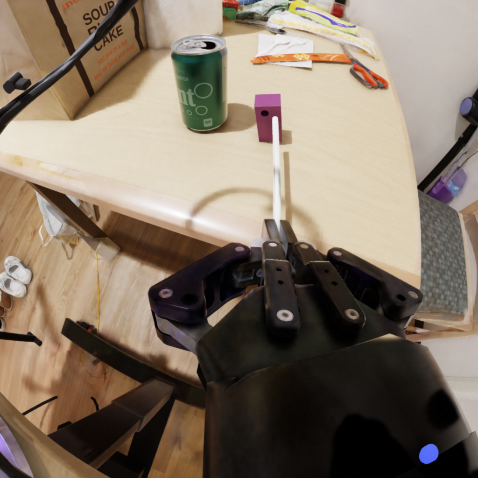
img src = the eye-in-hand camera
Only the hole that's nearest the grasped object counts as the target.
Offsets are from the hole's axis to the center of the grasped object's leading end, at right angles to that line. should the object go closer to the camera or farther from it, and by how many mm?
farther from the camera, 4.1 mm
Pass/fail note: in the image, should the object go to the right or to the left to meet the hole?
To the left
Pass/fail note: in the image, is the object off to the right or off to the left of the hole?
Off to the right
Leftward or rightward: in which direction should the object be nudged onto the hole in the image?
Leftward
